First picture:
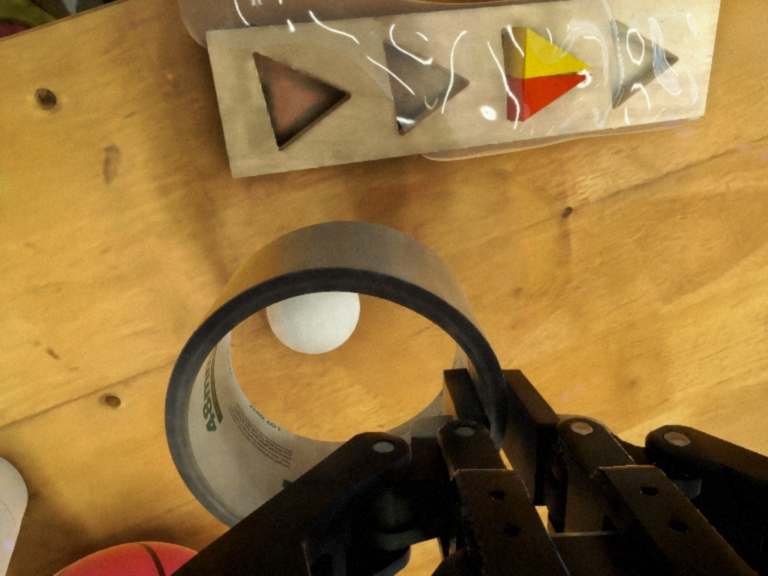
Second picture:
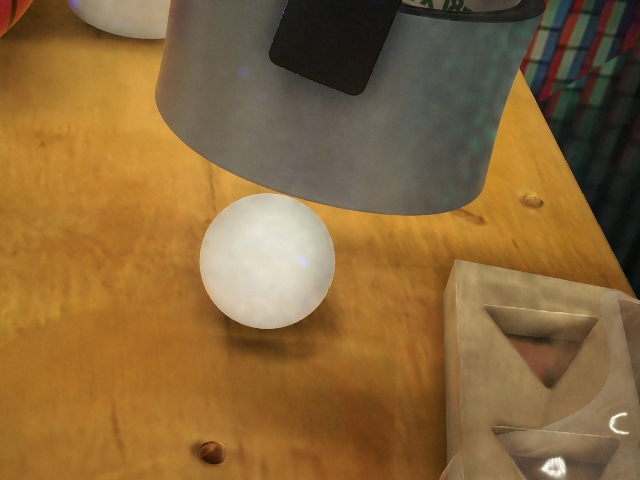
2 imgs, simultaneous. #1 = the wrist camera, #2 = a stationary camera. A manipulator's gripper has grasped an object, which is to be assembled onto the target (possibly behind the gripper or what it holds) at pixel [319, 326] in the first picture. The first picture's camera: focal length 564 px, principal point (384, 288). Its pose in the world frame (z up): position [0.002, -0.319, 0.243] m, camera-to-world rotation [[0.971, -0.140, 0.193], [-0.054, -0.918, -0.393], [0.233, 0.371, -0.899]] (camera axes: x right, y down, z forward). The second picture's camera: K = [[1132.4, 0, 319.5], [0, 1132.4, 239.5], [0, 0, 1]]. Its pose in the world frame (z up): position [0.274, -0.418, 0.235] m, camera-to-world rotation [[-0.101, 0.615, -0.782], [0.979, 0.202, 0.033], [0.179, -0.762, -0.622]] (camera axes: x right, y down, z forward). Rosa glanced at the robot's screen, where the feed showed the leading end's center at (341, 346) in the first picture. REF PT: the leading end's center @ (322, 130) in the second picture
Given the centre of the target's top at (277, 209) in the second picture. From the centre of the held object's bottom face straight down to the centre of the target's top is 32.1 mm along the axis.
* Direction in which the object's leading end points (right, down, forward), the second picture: [-0.25, 0.86, 0.44]
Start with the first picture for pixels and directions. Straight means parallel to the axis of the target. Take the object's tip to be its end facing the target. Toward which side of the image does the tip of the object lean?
Right
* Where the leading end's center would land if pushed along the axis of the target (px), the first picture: (328, 308)
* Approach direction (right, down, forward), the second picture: [-0.18, 0.76, 0.62]
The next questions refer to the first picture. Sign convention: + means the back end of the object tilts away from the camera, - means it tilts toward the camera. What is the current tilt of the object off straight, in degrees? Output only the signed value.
-5
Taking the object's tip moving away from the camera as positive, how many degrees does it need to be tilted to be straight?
-5°
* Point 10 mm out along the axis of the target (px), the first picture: (322, 338)
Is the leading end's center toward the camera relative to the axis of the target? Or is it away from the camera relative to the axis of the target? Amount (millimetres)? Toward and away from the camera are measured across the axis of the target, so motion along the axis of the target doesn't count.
Toward, 6.5 mm
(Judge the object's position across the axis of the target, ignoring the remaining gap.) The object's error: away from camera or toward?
Toward the camera.
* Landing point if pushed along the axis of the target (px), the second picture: (301, 224)
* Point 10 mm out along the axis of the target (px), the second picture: (283, 181)
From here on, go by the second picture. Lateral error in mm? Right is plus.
7.5 mm
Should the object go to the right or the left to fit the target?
It should go to the left.
